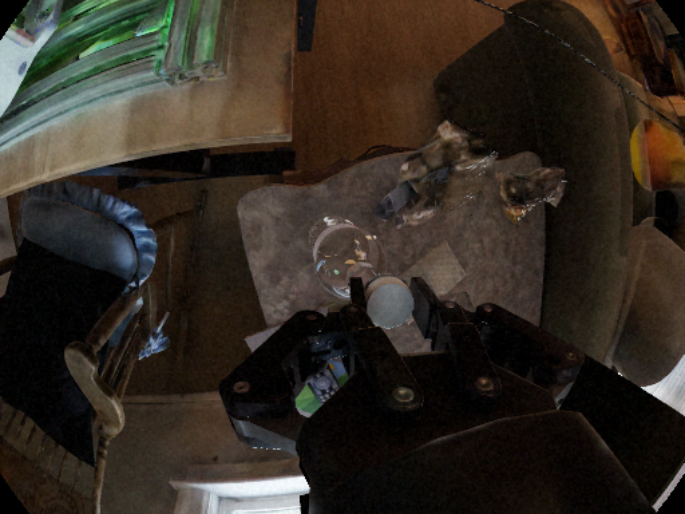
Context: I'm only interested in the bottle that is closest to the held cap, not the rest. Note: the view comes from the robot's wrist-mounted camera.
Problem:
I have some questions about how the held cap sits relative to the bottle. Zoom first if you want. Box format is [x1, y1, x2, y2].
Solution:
[300, 250, 440, 390]
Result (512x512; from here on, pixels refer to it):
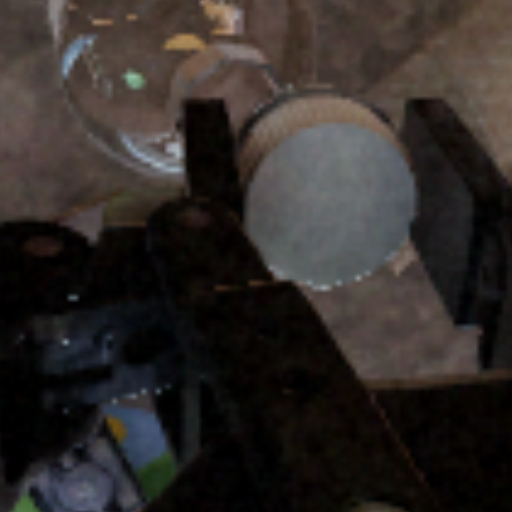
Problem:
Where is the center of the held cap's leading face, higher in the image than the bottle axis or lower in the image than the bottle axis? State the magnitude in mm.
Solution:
higher, 2 mm
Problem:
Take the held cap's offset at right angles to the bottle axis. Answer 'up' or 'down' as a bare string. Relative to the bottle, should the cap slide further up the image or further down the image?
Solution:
down
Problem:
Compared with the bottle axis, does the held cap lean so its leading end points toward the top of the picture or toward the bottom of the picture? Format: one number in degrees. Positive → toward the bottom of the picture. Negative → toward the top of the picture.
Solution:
3
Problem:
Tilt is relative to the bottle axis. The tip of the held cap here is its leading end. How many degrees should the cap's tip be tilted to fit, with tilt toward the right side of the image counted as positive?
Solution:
-8°
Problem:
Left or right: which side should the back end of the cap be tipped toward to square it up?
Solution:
Right
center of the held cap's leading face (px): [315, 173]
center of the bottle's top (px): [235, 114]
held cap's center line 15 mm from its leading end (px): [331, 205]
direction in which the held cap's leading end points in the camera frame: [-0.02, -0.19, 0.98]
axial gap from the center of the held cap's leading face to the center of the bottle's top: 37 mm
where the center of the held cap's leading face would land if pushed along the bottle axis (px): [258, 105]
